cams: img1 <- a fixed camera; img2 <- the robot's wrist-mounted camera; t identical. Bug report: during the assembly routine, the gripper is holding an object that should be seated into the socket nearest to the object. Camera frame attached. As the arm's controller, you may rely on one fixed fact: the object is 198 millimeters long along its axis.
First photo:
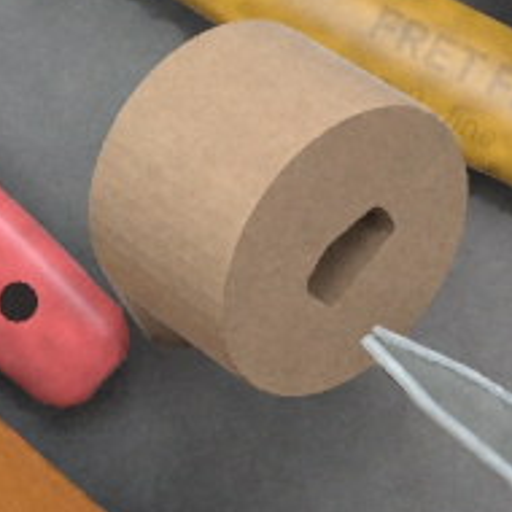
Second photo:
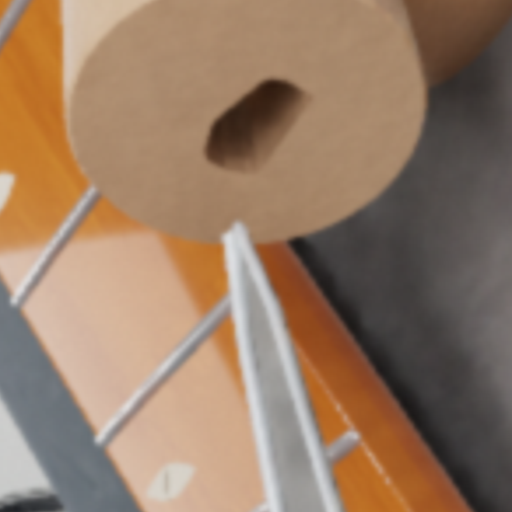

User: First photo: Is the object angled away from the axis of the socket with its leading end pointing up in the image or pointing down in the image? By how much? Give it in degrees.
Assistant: up, 1°
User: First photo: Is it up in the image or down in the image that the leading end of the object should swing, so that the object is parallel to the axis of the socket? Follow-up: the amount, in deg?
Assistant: down, 1°
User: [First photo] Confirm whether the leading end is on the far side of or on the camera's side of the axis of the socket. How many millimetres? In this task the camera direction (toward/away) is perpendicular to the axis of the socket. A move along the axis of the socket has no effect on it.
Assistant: camera's side, 0.5 mm
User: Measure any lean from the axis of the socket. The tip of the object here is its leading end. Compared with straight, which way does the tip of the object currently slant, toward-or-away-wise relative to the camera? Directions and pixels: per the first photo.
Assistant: Toward the camera
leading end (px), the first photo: (369, 335)
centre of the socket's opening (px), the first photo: (347, 254)
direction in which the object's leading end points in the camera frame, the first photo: [-0.61, -0.52, 0.59]
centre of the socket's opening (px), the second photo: (251, 126)
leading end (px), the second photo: (234, 230)
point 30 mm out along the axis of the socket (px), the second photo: (293, 378)
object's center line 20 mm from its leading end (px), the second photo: (275, 407)
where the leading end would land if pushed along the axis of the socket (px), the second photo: (225, 166)
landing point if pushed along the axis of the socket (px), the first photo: (314, 298)
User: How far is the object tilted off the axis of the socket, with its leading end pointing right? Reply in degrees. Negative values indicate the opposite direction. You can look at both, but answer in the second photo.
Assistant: -4
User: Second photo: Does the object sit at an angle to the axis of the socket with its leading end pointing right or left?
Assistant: left
